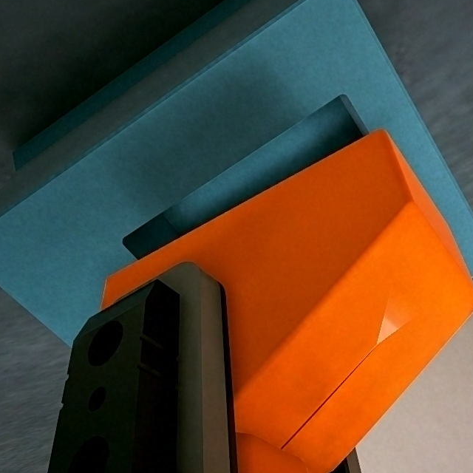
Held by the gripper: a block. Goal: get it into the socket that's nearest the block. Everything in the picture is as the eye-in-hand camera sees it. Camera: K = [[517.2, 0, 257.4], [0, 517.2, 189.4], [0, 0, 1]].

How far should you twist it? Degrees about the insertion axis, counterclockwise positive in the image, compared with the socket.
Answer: -2

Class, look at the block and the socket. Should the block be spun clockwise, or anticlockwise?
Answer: clockwise

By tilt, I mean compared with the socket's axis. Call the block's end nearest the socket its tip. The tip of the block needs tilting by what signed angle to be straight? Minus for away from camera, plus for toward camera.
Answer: -16°

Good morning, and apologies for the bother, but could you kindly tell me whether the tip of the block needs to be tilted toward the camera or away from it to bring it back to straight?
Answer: Away

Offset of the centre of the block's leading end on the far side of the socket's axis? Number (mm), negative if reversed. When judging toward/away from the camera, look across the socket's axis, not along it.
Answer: -6

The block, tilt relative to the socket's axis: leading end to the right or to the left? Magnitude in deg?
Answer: right, 4°

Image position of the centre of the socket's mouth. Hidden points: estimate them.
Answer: (264, 218)

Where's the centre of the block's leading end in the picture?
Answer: (272, 253)

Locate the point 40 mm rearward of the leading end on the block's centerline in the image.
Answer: (294, 464)

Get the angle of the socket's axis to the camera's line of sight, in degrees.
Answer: 30°

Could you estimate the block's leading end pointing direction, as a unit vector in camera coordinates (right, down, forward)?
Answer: [-0.06, -0.68, 0.73]

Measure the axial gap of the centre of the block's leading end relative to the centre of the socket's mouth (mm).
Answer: 25 mm

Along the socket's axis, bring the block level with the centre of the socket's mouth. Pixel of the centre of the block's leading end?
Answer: (261, 196)
